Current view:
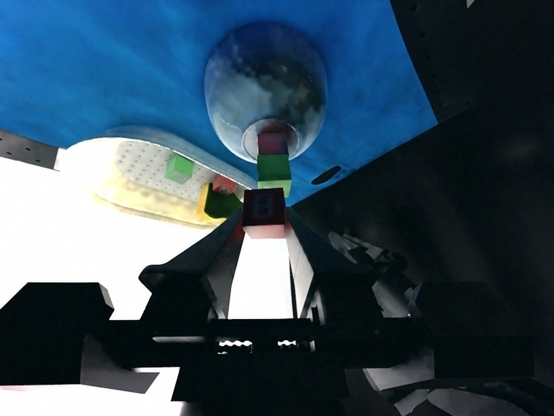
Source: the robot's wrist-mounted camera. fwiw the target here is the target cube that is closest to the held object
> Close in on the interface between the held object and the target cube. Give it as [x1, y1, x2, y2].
[210, 120, 320, 230]
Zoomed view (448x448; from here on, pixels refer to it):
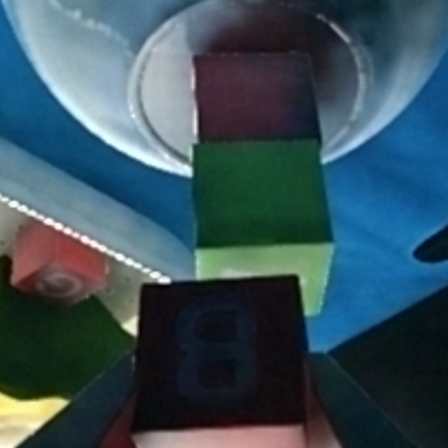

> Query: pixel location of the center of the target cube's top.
(262, 285)

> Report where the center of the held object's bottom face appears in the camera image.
(231, 317)

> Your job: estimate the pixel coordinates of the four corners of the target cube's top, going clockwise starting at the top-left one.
(194, 250), (335, 243), (320, 315), (200, 321)

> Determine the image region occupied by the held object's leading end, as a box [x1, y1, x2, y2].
[139, 271, 310, 356]

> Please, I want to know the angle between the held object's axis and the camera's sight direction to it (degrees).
59.4°

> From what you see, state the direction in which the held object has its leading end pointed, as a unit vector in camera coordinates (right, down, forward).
[0.00, -0.89, 0.46]

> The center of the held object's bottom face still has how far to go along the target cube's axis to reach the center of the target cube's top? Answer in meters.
0.0161 m

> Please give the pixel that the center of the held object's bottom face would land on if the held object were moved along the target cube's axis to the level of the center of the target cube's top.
(226, 250)

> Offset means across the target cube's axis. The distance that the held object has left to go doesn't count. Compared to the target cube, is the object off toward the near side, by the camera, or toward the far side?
Toward the near side, 14.7 mm.

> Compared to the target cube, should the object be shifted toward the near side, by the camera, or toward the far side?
Toward the far side, 14.7 mm.

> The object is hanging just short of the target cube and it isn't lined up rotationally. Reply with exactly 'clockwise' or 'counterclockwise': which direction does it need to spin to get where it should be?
clockwise

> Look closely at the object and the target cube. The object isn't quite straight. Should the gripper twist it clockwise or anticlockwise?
clockwise

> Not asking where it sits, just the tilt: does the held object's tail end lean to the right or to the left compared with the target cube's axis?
left

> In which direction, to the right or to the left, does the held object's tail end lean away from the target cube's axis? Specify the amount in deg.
left, 5.2°

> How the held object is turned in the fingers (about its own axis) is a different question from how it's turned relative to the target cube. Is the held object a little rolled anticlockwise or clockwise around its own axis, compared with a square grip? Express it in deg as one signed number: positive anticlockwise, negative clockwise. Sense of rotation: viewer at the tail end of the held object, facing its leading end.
8.0

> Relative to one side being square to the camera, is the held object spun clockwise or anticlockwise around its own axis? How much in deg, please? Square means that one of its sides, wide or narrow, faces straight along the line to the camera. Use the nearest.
anticlockwise, 9.8°

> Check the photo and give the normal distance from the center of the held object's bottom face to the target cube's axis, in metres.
0.0163 m
